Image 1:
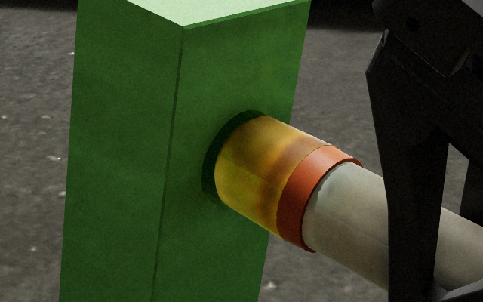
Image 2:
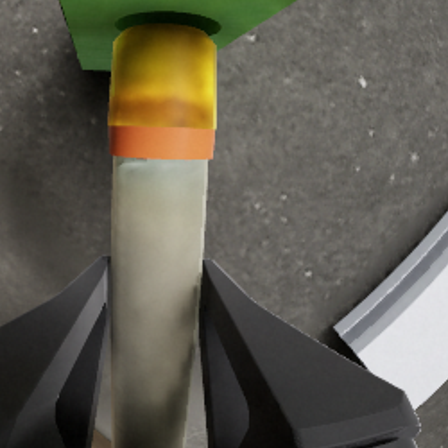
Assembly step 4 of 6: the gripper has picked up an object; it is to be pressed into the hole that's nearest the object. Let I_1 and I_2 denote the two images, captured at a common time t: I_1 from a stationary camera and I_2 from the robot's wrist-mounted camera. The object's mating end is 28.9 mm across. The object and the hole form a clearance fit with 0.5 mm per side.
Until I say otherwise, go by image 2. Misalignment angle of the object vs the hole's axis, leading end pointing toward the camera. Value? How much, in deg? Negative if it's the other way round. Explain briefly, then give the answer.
If it were straight, the object would be seen about 76° from end-on
It's seen about 75° from end-on
Its tail end leans 76 - 75 = 1° toward the camera, so its leading end points away from the camera
So: -1
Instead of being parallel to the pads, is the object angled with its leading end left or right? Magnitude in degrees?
0°
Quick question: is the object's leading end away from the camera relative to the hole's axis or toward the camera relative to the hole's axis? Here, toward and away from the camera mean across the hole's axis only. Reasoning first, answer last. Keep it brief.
Image 2: leading end at (164, 35), hole at (168, 27)
Image 1: leading end at (242, 157), hole at (237, 157)
Let g be the gap along the axis, d the offset away from image 2's camera, and s the offset to the right in image 2
s ≈ -0.8 mm
In image 2 it looks 2.3 mm out along the axis: 0.96 g + 0.27 d = 2.3
In image 1 it looks -0.8 mm across the axis (down is positive): 0.74 d - 0.68 s = -0.8
Solving: g = 2.9 mm, d = -1.8 mm
So: Toward
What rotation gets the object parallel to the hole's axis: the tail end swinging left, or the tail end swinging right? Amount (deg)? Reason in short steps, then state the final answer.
Leading end at (164, 35)
50 mm back along its center line: (158, 217)
If it were straight, that would be at (159, 217)
The difference has a component of 0.6 px left
At about 3.65 px/mm, that's 0.6 / 3.65 = 0.2 mm
Its tail end leans asin(0.2 / 50) = 0° that way
So: 0°
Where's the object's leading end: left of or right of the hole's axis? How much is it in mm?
0.8 mm left
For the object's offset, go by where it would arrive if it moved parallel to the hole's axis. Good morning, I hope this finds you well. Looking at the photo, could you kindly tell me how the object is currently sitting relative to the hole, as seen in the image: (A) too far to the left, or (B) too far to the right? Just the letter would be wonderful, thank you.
A
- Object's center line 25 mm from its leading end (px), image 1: (309, 193)
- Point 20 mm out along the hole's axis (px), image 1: (289, 186)
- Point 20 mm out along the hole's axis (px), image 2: (166, 97)
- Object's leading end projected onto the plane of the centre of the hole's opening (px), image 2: (165, 25)
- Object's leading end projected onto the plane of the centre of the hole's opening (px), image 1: (235, 153)
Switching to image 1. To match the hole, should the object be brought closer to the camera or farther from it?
Farther
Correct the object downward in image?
Yes
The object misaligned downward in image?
No
